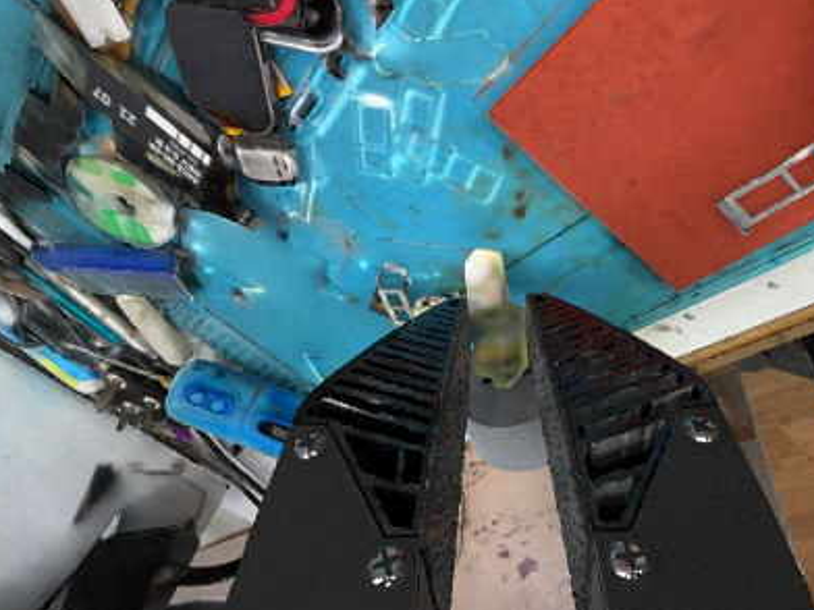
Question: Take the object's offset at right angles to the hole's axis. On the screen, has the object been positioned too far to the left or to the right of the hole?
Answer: It has been positioned too far to the left.

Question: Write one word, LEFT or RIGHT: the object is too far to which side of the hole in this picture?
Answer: LEFT

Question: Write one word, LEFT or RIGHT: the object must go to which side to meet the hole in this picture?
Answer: RIGHT

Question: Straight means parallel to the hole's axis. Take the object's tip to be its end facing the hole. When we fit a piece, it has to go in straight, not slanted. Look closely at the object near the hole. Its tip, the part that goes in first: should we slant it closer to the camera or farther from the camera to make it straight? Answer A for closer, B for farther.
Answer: B

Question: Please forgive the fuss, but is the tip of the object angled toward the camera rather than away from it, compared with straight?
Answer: Yes

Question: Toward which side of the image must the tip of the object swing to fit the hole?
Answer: Right

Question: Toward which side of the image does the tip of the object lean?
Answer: Left

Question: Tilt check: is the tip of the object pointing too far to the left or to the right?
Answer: left

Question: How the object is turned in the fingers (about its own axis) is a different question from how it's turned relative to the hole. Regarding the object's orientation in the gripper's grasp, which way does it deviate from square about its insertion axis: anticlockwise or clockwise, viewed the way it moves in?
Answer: Anticlockwise

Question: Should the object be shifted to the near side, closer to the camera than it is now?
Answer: No

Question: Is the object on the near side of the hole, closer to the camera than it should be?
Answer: Yes
